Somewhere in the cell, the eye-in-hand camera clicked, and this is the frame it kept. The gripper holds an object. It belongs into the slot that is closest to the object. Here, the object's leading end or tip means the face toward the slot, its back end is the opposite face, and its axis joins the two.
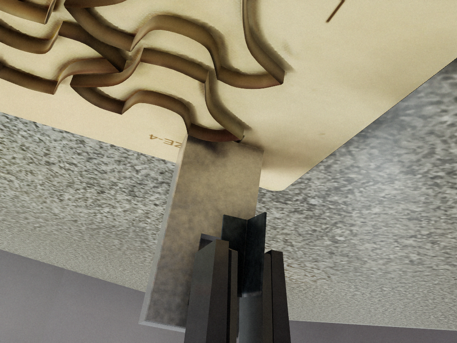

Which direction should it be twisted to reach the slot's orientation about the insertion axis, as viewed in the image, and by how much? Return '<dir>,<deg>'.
clockwise,4

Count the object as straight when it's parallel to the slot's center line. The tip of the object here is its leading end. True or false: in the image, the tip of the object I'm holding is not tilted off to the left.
False

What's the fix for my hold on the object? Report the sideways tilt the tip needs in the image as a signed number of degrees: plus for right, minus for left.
9°

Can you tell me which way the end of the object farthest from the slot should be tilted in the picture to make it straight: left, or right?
Left

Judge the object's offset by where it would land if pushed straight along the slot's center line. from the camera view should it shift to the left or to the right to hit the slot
to the right
